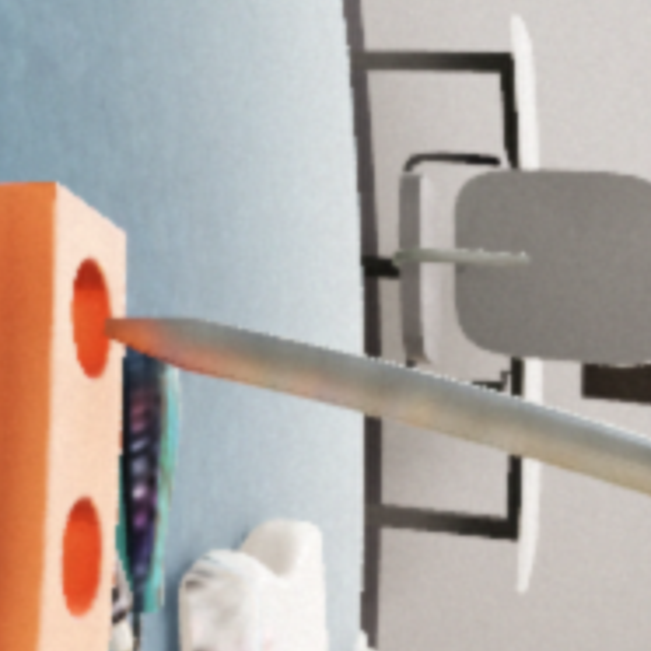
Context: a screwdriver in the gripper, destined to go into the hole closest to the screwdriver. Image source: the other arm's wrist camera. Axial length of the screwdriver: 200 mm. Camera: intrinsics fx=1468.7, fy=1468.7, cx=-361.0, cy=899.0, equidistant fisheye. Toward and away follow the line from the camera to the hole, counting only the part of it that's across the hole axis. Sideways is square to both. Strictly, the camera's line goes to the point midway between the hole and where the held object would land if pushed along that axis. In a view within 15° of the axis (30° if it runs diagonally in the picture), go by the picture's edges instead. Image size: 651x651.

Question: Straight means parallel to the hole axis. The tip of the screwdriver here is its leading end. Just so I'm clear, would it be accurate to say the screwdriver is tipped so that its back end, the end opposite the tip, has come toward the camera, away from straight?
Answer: No
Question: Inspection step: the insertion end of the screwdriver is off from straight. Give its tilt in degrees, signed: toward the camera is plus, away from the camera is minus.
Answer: 11°
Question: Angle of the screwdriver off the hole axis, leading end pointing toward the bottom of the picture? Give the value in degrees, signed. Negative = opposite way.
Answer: -11
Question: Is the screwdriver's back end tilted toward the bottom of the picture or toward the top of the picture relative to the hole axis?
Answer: down
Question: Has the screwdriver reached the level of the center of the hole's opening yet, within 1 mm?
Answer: yes
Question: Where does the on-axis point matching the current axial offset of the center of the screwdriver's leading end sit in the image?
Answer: (100,318)
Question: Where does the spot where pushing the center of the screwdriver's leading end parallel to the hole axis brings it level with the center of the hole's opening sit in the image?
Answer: (98,326)
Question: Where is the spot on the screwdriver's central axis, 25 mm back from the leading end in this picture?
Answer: (341,379)
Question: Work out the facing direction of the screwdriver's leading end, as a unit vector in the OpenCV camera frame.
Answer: [-0.90, -0.27, 0.35]
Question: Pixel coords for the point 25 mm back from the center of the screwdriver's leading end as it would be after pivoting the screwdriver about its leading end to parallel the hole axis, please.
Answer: (341,333)
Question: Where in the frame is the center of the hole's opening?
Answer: (93,318)
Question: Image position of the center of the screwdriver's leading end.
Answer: (105,326)
